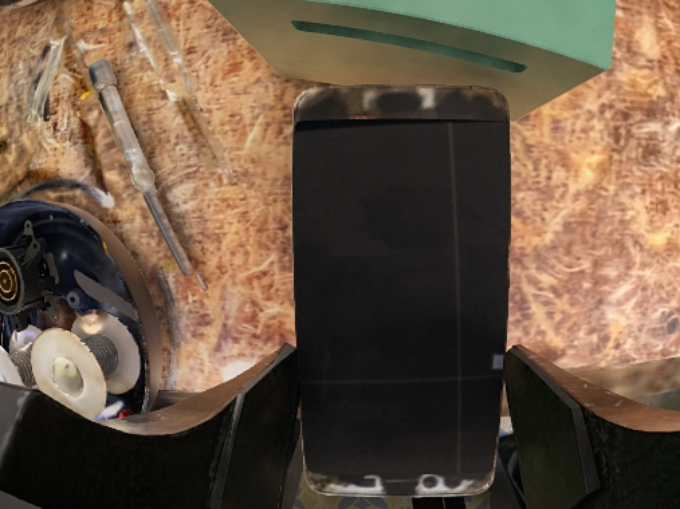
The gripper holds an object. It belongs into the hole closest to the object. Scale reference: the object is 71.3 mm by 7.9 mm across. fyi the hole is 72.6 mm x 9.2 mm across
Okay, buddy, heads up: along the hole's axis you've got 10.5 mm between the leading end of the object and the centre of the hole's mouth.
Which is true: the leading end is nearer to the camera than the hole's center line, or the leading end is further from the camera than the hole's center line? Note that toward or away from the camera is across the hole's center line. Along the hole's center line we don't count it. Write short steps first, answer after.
Leading end at (401, 86), hole at (409, 42)
Gap along the axis ≈ 10.5 mm
Pushed straight in, it lands at (407, 57)
Its miss has a component of 14.9 px further from the camera
Scale that way ≈ 0.99 px/mm
Offset = 14.9 / 0.99 = 15.1 mm
Answer: further
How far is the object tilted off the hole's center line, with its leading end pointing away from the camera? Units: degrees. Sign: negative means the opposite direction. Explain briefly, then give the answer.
If it were straight, the object would be seen about 76° from end-on
It's seen about 73° from end-on
Its rear end leans 76 - 73 = 3° nearer to the camera, so its leading end points further from the camera
Answer: 3
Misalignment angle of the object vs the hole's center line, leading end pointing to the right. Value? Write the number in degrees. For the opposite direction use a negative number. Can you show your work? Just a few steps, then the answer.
Leading end at (401, 86)
50 mm back along its center line: (401, 237)
If it were straight, that would be at (371, 233)
The difference has a component of 30.0 px to the right
At about 3.06 px/mm, that's 30.0 / 3.06 = 9.8 mm
Its rear end leans asin(9.8 / 50) = 11° that way, so its leading end points to the left
Answer: -11
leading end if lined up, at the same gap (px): (402, 74)
